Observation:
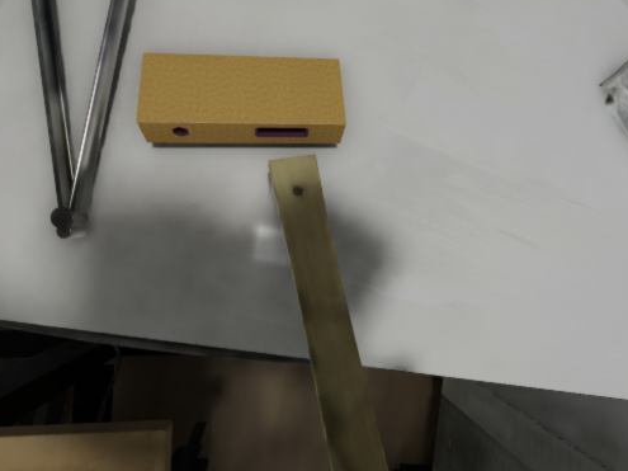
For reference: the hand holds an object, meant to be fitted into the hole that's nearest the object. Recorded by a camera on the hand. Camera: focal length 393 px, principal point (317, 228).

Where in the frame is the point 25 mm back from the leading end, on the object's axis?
(301, 201)
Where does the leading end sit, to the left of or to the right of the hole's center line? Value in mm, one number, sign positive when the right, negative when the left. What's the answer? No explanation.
4.6
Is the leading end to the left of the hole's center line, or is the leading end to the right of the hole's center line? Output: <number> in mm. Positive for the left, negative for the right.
-4.6
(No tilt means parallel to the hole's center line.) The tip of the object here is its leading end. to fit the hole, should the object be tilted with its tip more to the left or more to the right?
right
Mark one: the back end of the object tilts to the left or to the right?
right
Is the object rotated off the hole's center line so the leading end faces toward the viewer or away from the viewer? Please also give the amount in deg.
4° away
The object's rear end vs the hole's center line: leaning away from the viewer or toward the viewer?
Toward
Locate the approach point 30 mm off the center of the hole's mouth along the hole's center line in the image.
(284, 182)
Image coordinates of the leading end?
(291, 159)
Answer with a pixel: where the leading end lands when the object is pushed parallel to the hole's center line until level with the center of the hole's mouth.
(290, 128)
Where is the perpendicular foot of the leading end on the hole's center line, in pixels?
(283, 162)
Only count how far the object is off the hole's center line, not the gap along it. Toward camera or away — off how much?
3.7 mm toward the camera.
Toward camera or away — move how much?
3.7 mm away from the camera.
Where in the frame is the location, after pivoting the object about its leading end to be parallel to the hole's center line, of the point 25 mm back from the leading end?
(294, 203)
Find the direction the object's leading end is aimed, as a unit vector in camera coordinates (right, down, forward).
[-0.21, -0.90, 0.39]
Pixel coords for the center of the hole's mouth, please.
(281, 132)
